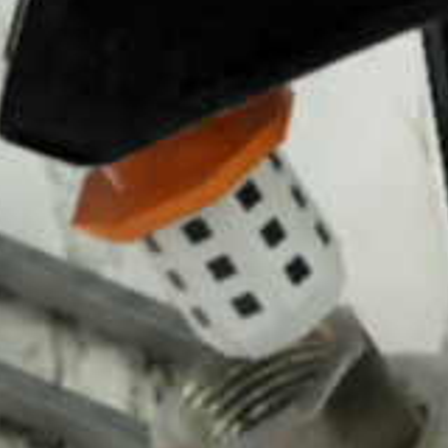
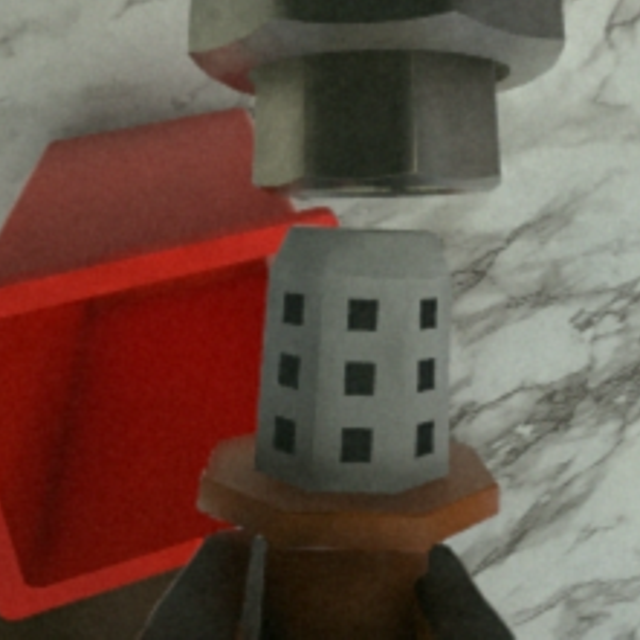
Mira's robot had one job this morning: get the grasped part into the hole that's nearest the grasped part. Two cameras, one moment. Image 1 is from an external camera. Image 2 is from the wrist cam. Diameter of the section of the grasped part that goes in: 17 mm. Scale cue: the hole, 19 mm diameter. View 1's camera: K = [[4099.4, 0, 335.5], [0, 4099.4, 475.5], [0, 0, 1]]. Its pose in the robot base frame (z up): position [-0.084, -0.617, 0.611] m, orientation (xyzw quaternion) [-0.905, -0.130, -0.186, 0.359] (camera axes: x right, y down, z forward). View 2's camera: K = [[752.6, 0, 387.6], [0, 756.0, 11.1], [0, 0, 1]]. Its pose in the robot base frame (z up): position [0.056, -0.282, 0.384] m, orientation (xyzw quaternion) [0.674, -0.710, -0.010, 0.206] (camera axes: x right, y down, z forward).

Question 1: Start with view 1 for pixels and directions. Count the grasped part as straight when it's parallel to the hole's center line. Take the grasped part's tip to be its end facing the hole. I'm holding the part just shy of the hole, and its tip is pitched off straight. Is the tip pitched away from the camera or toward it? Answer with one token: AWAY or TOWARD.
TOWARD
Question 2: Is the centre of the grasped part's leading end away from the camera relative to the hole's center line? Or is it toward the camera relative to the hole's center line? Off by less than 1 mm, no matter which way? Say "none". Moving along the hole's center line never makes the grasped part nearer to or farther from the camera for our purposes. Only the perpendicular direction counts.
none
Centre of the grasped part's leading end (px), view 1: (288, 317)
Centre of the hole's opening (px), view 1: (251, 380)
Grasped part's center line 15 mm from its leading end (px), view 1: (215, 208)
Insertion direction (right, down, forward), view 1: [0.50, 0.73, 0.47]
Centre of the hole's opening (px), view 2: (381, 192)
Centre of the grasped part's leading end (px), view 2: (361, 228)
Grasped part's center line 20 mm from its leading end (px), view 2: (350, 455)
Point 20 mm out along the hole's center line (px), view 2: (385, 395)
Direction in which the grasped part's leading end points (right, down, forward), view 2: [0.04, -0.96, 0.27]
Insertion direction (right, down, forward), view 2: [-0.02, -0.96, 0.28]
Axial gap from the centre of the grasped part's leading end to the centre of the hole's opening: 3.7 mm
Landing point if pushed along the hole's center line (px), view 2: (361, 189)
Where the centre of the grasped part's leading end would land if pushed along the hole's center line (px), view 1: (305, 343)
